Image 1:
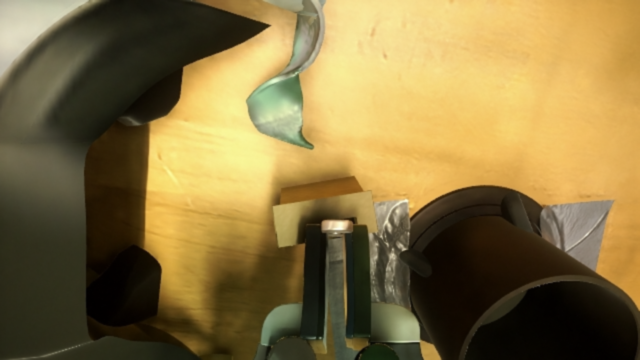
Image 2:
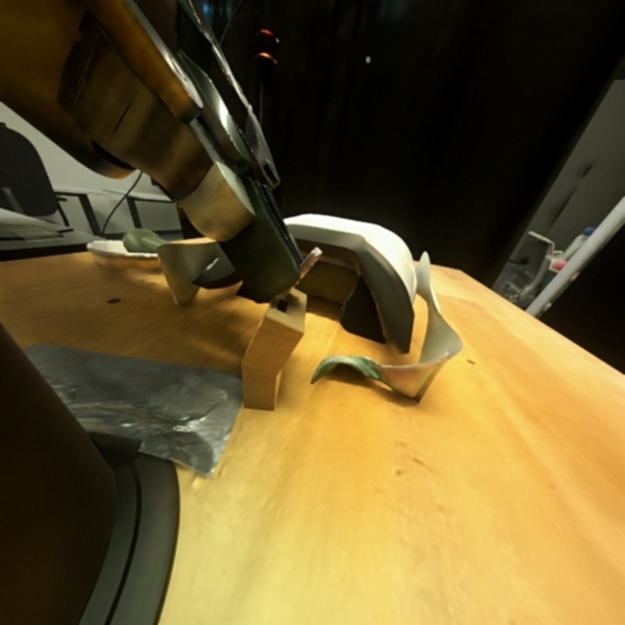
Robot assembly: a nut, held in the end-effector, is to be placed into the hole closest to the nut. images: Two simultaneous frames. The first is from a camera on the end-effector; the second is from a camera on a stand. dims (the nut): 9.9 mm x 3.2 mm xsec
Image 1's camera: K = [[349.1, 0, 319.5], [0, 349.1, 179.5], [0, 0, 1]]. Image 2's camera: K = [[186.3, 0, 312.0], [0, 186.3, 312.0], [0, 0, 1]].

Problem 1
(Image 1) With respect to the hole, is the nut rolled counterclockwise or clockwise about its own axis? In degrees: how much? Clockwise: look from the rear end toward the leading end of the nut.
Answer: 10 deg clockwise
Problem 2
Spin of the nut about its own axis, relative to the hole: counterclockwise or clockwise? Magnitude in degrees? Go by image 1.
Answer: 10 deg clockwise
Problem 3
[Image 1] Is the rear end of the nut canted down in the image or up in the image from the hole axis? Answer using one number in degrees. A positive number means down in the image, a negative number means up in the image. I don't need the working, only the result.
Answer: -10
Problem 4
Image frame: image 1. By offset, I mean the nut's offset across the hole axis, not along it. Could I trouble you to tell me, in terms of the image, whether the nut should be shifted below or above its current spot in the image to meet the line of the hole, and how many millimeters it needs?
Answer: Above, 2.6 mm
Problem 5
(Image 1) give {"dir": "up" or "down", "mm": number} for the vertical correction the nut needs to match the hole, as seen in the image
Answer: {"dir": "up", "mm": 2.6}
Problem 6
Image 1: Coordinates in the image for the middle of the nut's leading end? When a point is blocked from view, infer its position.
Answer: (335, 232)
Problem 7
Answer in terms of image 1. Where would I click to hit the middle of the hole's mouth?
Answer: (343, 224)
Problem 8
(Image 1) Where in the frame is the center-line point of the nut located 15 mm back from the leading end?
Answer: (336, 227)
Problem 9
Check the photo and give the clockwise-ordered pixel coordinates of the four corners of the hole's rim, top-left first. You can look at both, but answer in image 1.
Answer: (328, 221), (356, 216), (358, 227), (329, 232)
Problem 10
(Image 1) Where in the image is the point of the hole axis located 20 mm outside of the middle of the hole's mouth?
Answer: (346, 228)
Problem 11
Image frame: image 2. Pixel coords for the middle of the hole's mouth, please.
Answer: (282, 305)
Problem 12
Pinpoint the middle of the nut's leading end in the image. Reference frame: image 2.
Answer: (282, 293)
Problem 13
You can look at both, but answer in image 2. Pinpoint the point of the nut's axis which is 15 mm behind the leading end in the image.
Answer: (304, 267)
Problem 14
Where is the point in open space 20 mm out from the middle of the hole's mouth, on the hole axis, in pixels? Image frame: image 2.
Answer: (305, 265)
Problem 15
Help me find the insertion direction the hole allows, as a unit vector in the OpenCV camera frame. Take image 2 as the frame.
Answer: [-0.50, 0.77, 0.40]
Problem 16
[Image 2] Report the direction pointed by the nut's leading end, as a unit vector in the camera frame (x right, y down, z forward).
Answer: [-0.64, 0.67, 0.37]
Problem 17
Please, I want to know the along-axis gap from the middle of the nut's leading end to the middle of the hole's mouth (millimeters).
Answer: 3.5
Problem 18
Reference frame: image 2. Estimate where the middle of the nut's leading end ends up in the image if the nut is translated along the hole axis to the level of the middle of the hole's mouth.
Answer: (279, 300)
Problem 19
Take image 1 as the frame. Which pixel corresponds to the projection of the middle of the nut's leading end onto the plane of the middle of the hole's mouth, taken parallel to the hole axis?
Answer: (335, 231)
